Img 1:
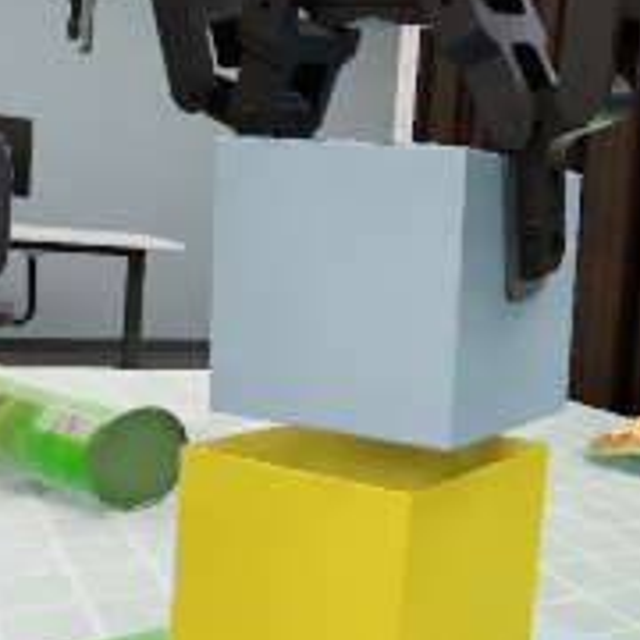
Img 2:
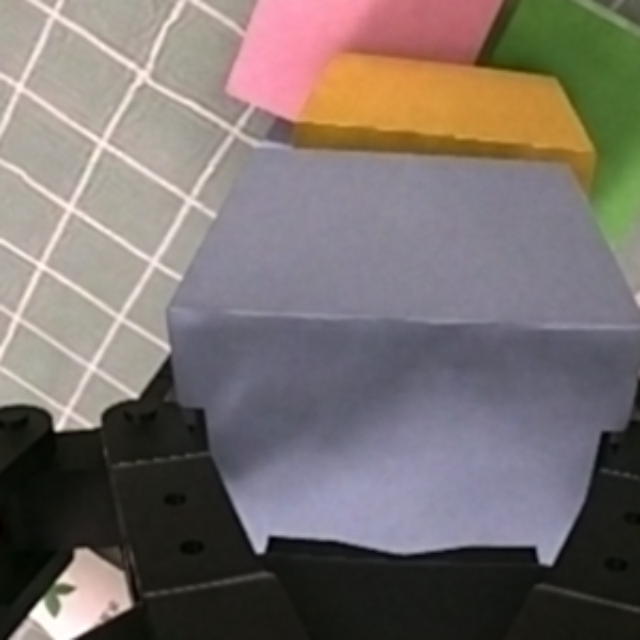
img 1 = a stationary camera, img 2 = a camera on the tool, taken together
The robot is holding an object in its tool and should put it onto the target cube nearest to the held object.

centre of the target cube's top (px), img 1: (380, 442)
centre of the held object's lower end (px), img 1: (401, 413)
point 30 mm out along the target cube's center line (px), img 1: (388, 334)
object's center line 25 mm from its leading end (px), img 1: (406, 322)
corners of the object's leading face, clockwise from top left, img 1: (204, 415), (366, 384), (568, 410), (450, 453)
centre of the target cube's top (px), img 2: (429, 272)
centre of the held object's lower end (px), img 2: (405, 292)
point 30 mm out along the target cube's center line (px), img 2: (427, 340)
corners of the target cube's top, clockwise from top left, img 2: (291, 119), (598, 152), (544, 400), (283, 374)
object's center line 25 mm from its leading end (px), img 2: (403, 351)
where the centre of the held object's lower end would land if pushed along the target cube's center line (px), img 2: (407, 274)
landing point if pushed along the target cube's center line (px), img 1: (398, 445)
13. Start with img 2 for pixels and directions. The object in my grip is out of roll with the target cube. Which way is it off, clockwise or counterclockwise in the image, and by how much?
Counterclockwise, by 3°.
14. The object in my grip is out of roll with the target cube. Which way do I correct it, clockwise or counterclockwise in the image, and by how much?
Clockwise, by 3°.
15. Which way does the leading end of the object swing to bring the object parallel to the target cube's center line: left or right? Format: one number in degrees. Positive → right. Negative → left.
1
